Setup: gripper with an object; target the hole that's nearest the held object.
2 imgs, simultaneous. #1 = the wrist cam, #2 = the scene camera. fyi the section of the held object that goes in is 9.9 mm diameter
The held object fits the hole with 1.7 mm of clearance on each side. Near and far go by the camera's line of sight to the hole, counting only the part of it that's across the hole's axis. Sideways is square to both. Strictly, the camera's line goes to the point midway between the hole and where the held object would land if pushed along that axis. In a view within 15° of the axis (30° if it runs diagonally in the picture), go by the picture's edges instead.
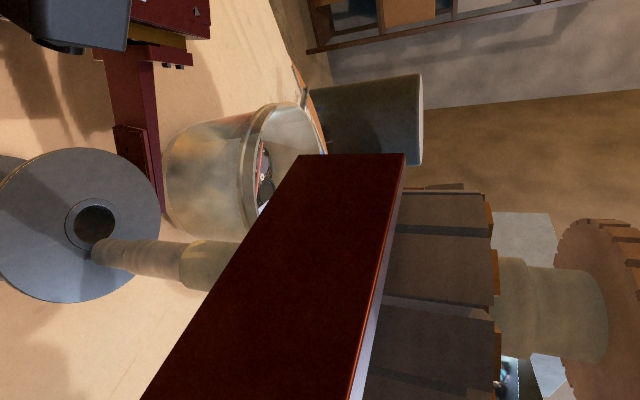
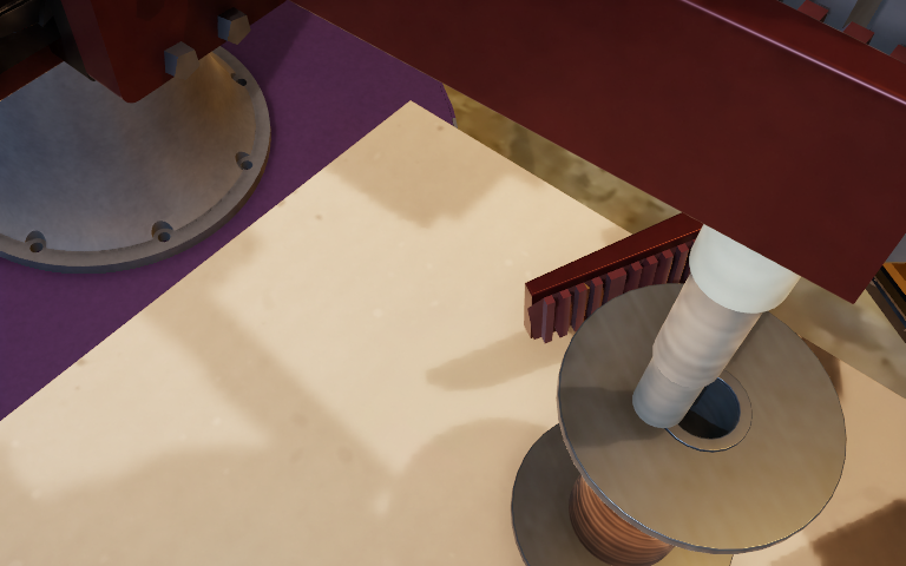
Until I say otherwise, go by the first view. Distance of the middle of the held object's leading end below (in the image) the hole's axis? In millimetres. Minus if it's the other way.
9.6

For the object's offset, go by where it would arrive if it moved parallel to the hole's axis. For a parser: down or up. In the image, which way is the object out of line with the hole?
down

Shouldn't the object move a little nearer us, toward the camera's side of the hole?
Yes

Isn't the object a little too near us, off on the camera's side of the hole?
No

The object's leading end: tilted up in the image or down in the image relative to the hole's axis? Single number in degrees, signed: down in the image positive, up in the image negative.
0

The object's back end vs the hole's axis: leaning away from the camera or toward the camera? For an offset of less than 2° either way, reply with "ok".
ok

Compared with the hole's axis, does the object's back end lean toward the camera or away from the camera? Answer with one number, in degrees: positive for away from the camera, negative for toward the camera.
-1
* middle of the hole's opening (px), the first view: [95, 224]
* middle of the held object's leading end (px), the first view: [104, 251]
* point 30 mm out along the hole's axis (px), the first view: [154, 227]
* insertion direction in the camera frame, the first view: [-0.93, -0.01, 0.37]
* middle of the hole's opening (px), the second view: [703, 404]
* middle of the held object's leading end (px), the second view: [657, 405]
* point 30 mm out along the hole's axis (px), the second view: [761, 324]
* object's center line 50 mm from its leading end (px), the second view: [752, 249]
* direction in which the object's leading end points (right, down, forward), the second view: [-0.08, 0.55, 0.83]
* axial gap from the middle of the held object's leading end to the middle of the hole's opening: 2.9 mm
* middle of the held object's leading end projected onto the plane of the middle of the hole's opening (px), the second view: [653, 412]
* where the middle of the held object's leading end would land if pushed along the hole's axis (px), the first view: [99, 251]
